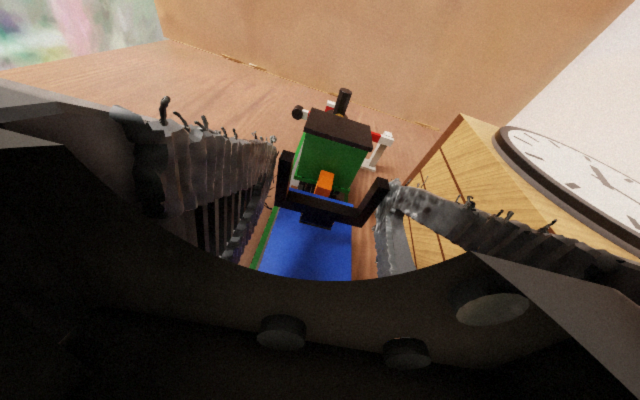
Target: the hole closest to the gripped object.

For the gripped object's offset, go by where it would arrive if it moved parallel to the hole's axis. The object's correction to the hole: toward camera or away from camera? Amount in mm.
Away from camera, 12 mm.
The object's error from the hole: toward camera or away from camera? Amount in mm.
Toward camera, 12 mm.
